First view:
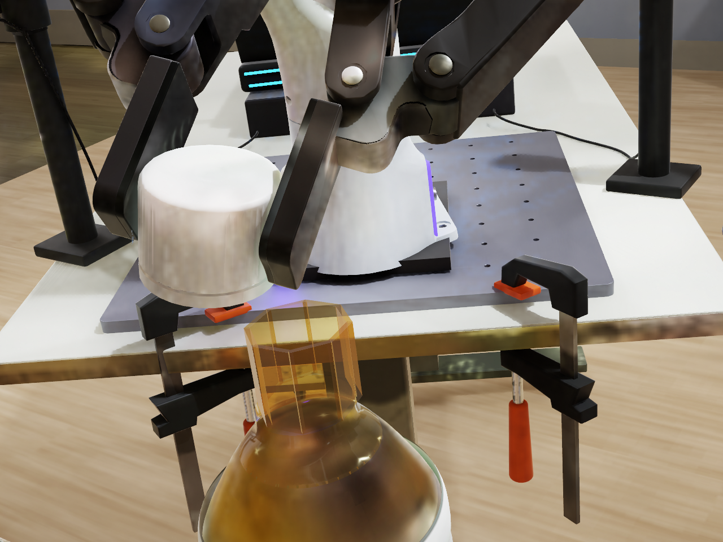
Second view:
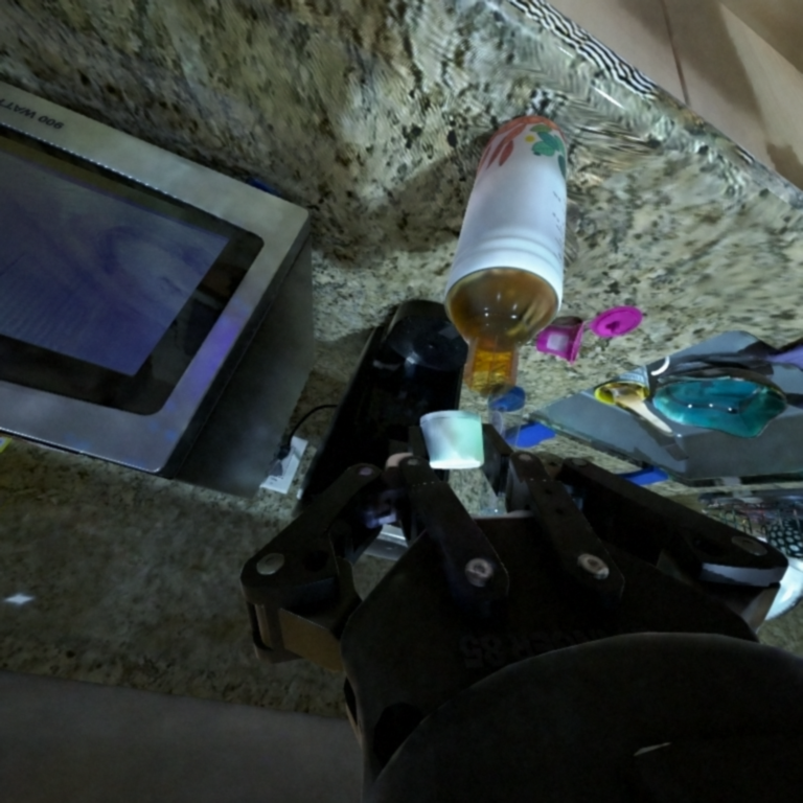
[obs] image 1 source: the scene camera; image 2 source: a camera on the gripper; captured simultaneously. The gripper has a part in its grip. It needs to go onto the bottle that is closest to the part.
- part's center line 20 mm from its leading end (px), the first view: [209, 192]
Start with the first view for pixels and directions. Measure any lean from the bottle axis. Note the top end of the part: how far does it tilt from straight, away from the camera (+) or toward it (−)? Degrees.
-11°
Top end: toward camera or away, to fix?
away
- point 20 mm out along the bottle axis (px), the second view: [483, 417]
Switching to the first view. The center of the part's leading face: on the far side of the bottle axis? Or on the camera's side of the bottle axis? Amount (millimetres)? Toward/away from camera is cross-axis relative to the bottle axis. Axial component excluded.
camera's side, 3.6 mm
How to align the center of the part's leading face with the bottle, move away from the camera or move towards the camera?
away
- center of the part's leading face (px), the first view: [209, 268]
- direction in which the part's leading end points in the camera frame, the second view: [0.02, -0.95, 0.32]
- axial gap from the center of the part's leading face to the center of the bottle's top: 20.3 mm
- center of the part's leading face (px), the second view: [450, 418]
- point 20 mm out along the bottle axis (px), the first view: [285, 250]
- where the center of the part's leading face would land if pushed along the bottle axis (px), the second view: [456, 385]
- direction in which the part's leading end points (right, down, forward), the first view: [-0.09, 0.83, 0.56]
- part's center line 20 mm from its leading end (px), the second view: [451, 456]
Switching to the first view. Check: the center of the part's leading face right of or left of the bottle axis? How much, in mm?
left, 18.0 mm
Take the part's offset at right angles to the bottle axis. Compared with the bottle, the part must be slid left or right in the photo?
Right
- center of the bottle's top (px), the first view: [297, 324]
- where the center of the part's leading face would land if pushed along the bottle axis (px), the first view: [224, 345]
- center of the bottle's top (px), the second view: [488, 383]
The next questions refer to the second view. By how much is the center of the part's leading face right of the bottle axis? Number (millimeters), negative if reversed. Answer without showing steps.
-16.3
